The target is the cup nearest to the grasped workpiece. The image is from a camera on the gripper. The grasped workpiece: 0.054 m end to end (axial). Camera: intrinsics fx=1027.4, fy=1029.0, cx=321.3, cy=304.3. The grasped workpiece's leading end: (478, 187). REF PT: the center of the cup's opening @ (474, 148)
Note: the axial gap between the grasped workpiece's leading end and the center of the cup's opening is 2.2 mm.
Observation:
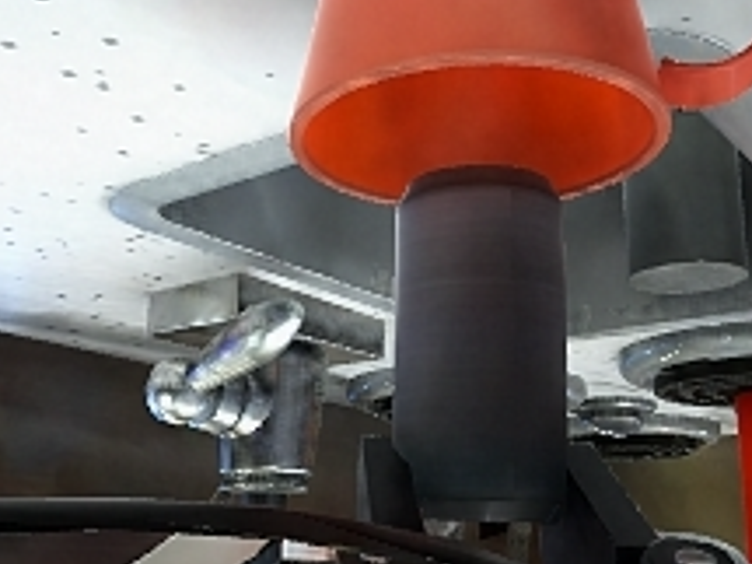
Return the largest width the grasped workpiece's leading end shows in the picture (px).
151 px
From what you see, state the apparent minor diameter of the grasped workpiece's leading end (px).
47 px
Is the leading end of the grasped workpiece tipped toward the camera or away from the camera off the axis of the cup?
Toward
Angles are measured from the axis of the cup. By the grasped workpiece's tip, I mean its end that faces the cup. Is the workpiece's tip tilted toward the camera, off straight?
Yes.
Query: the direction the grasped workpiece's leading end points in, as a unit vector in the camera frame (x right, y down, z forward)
[0.03, -0.98, 0.20]
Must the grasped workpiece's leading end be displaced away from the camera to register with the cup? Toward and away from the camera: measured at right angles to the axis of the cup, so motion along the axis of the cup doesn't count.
No
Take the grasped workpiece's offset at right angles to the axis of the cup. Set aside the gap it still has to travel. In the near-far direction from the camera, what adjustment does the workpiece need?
Move it nearer the camera.
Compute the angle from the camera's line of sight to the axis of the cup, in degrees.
67 deg
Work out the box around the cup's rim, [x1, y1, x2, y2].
[302, 66, 654, 207]
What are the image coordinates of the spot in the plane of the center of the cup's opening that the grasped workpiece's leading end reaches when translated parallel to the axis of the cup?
(478, 175)
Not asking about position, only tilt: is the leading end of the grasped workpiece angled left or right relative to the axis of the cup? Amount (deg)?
Right, 1 deg
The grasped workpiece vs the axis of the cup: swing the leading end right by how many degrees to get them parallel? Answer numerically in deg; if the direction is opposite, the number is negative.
-1
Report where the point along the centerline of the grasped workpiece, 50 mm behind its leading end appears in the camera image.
(479, 494)
